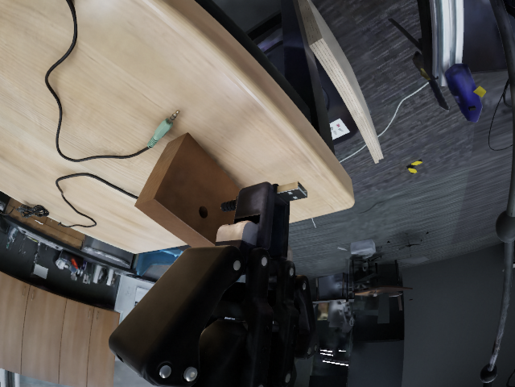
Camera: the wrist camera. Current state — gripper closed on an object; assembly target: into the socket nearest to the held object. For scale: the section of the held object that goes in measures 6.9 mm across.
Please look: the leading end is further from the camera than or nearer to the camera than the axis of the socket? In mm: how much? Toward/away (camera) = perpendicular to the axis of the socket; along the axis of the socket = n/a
Nearer, 3.0 mm
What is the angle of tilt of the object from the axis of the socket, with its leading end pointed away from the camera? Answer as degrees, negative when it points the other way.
4
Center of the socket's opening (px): (203, 212)
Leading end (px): (223, 207)
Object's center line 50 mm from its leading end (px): (291, 192)
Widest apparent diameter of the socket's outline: 13 px
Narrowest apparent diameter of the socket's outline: 8 px
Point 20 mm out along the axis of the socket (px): (224, 207)
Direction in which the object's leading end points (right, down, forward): [-0.82, 0.20, 0.54]
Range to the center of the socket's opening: 17.3 cm
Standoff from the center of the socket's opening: 21.5 mm
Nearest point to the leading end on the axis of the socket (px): (226, 207)
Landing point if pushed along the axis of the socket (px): (200, 212)
